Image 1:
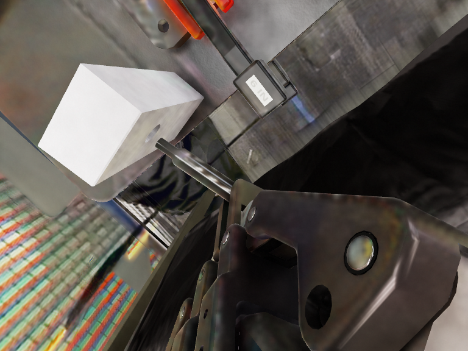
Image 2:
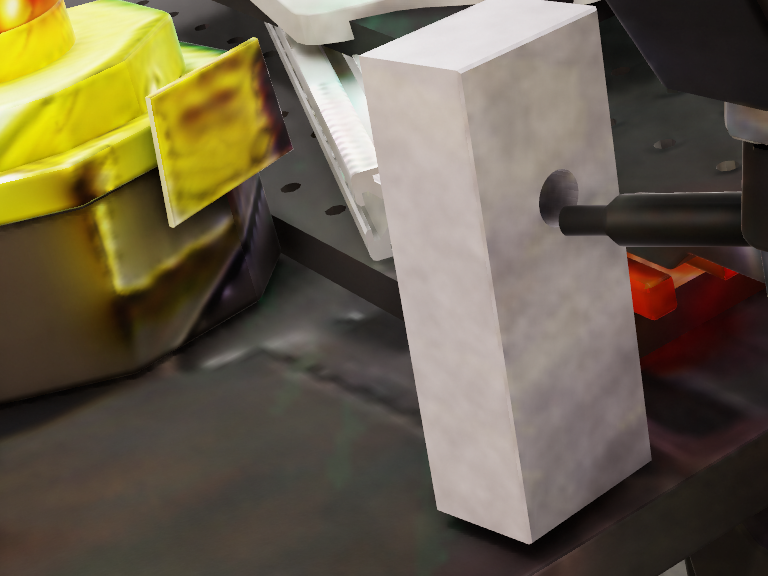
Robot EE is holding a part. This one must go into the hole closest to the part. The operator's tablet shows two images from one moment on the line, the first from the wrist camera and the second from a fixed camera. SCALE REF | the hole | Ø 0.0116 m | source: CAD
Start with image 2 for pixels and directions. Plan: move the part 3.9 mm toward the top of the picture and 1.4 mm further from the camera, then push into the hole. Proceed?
Not yet. Swing the part's back end 10.2 degrees toward the bottom of the picture and 3.1 degrees nearer to the camera, pivoting on its leading end. Then make that move, and slide it straight in.
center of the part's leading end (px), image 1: [159, 142]
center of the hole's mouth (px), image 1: [152, 133]
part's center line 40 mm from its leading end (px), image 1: [222, 186]
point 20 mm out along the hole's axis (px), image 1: [184, 158]
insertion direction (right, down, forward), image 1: [-0.77, -0.62, -0.11]
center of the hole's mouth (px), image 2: [558, 198]
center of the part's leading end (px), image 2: [567, 220]
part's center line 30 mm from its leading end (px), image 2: [700, 219]
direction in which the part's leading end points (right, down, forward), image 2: [-0.75, -0.02, 0.66]
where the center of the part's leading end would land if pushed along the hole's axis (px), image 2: [550, 216]
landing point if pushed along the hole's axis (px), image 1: [151, 137]
